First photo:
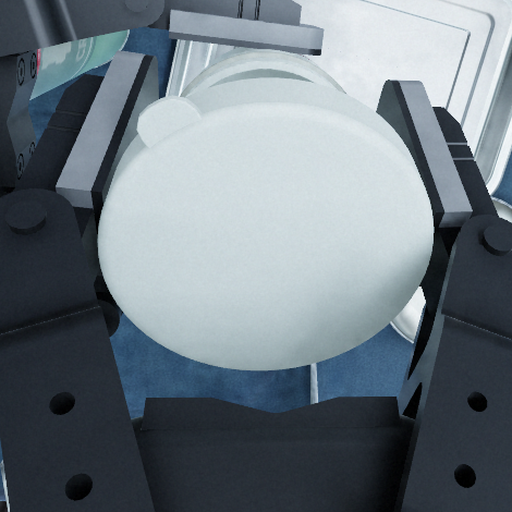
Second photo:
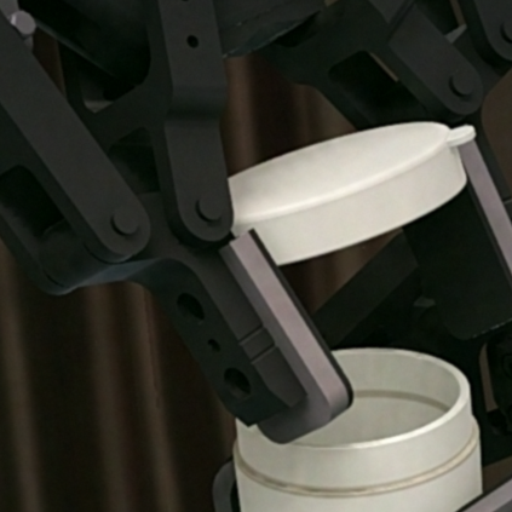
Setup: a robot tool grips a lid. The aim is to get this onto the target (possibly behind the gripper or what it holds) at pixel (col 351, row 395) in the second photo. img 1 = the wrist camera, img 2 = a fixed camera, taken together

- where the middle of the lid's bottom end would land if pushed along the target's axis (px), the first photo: (267, 164)
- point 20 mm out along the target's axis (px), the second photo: (342, 300)
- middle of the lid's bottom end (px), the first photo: (271, 218)
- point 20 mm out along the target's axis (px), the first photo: (268, 188)
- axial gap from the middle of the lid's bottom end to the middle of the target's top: 36 mm
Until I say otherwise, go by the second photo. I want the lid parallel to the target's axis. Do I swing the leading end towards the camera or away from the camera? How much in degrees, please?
away, 10°
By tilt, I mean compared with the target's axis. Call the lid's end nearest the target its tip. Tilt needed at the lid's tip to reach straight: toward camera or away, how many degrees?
Away, 10°
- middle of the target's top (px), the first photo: (266, 161)
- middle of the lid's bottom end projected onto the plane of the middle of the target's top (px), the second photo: (349, 395)
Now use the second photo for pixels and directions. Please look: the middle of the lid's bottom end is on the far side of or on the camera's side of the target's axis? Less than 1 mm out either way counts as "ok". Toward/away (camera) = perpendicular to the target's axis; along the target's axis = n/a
ok
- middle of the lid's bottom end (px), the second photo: (331, 221)
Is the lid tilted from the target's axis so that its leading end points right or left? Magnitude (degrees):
right, 12°
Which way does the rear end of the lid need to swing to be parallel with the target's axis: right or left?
right
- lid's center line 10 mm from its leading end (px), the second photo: (315, 171)
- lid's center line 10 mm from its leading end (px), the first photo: (272, 255)
